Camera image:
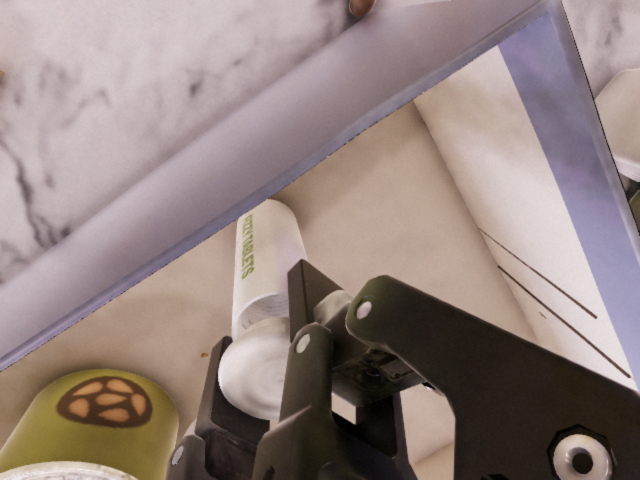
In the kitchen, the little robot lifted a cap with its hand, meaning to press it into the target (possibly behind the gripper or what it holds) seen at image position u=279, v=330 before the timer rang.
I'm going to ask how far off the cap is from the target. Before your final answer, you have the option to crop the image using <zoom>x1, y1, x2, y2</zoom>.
<zoom>220, 260, 370, 410</zoom>
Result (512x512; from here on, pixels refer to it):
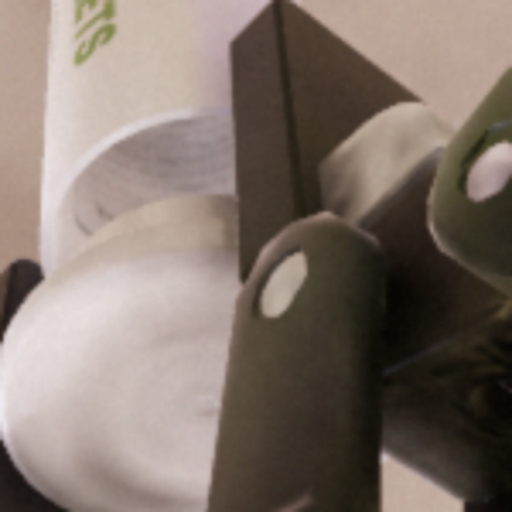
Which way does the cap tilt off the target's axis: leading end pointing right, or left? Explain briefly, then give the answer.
Leading end at (205, 317)
10 mm back along its center line: (205, 398)
If it were straight, that would be at (213, 396)
The difference has a component of 8.3 px left
At about 11.96 px/mm, that's 8.3 / 11.96 = 0.7 mm
Its rear end leans asin(0.7 / 10) = 4° that way, so its leading end points right
So: Right
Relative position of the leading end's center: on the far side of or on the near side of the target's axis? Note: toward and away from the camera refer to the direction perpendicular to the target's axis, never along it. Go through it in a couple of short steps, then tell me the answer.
Leading end at (205, 317), target at (202, 241)
Gap along the axis ≈ 6.4 mm
Pushed straight in, it lands at (200, 271)
Its miss has a component of 29.7 px to the far side
Scale that way ≈ 8.52 px/mm
Offset = 29.7 / 8.52 = 3.5 mm
So: Far side
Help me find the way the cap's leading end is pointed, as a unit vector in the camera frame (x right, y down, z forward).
[-0.09, -0.45, 0.89]
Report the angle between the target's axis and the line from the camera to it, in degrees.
38
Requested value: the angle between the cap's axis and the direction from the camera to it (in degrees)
42
